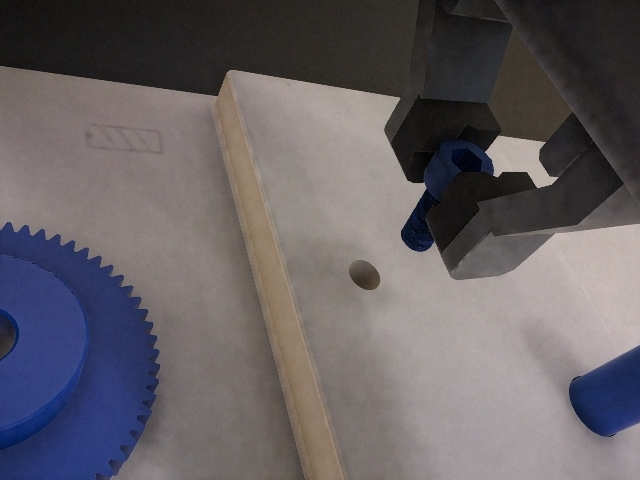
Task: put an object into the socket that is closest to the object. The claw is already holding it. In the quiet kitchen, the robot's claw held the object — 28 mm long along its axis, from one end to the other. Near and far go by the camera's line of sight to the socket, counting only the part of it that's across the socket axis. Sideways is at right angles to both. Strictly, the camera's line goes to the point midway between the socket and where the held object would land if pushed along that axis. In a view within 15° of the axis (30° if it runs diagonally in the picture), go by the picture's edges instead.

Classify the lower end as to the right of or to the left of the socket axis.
right

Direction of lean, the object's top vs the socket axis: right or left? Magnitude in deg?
left, 6 deg

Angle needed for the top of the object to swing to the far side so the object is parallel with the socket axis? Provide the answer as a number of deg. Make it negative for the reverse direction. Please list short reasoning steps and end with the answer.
Lower end at x=415, y=239
20 mm back along its center line: x=451, y=187
If it were straight, that would be at x=463, y=187
The difference has a component of 6.9 px to the near side
At about 2.51 px/mm, that's 6.9 / 2.51 = 2.7 mm
Its top leans asin(2.7 / 20) = 8° that way, so its lower end points to the far side
Answer: 8

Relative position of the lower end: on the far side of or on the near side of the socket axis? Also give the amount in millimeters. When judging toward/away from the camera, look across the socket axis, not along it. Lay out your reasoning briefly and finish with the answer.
Lower end at x=415, y=239, socket at x=364, y=274
Gap along the axis ≈ 14.9 mm
Pushed straight in, it lands at x=386, y=270
Its miss has a component of 16.8 px to the far side
Scale that way ≈ 2.66 px/mm
Offset = 16.8 / 2.66 = 6.3 mm
Answer: far side, 6.3 mm

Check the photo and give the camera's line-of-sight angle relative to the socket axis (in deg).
45 deg

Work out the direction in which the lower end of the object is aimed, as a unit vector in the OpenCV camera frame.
[-0.26, 0.56, 0.79]
